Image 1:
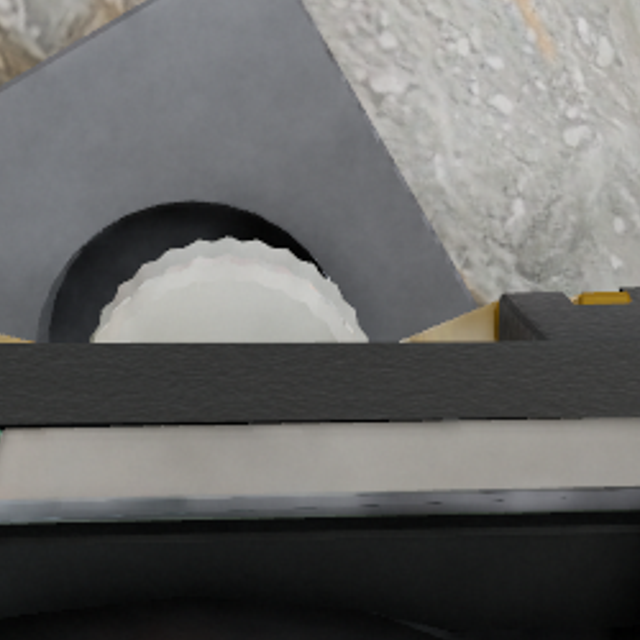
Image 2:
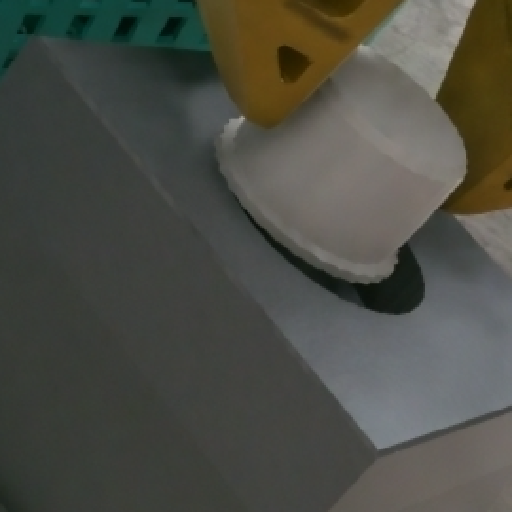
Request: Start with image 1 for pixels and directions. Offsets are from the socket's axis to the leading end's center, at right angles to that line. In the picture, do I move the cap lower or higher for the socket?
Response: Move it higher in the picture.

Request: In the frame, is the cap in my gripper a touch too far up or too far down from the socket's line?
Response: down

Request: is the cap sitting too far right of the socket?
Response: yes

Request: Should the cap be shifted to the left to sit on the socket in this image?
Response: Yes
